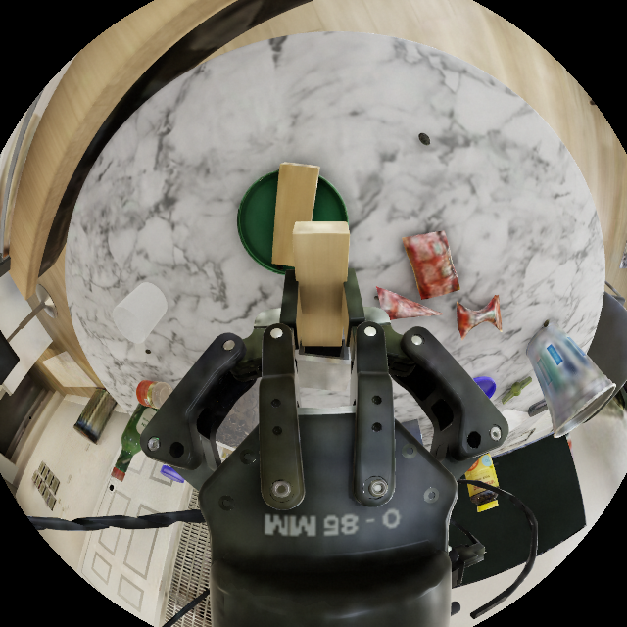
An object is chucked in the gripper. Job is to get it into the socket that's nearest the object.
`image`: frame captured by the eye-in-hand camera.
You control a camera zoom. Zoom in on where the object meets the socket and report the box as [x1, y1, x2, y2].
[250, 180, 430, 360]
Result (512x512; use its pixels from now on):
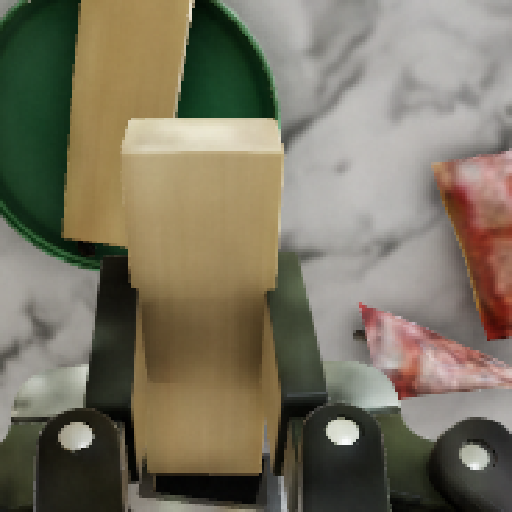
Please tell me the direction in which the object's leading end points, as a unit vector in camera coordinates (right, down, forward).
[0.03, 0.73, 0.69]
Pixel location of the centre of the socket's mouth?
[211, 475]
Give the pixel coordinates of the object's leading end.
[204, 450]
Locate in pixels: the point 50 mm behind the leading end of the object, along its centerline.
[203, 265]
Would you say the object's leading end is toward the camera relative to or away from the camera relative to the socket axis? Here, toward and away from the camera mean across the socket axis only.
Away
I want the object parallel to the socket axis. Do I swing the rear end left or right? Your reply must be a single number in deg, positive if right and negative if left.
6
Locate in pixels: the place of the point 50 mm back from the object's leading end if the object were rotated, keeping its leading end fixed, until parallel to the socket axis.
[236, 251]
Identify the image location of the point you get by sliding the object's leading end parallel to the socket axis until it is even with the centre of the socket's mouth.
[201, 464]
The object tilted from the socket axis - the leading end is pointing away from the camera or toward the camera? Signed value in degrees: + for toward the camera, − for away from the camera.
-8
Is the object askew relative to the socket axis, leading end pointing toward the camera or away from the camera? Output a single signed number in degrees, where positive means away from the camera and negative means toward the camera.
8
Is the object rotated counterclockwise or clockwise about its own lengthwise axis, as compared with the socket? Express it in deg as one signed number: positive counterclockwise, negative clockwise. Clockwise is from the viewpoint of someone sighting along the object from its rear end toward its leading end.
2
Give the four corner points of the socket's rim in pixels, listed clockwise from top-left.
[158, 446], [266, 458], [267, 505], [152, 492]
